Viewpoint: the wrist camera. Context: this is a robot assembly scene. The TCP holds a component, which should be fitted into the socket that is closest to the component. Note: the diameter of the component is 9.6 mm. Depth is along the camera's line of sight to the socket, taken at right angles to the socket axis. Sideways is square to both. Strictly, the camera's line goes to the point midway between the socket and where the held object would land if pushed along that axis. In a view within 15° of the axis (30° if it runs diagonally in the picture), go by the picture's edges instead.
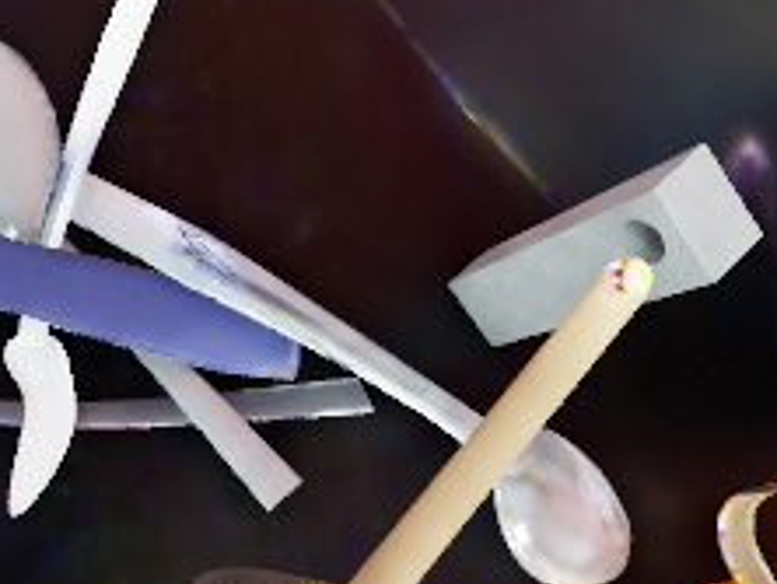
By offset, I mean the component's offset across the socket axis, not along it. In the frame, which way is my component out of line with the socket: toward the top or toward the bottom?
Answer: bottom

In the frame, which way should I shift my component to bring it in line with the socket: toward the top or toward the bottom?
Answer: top

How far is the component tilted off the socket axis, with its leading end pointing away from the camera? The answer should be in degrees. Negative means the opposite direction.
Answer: 11

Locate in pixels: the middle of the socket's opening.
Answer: (641, 242)

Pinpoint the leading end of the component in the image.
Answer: (637, 268)

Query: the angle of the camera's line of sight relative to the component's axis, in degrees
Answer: 38 degrees

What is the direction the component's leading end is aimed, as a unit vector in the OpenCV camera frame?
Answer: [0.61, -0.60, 0.51]

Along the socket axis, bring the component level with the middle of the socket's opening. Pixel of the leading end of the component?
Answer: (654, 252)

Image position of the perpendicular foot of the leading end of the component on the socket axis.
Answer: (624, 258)
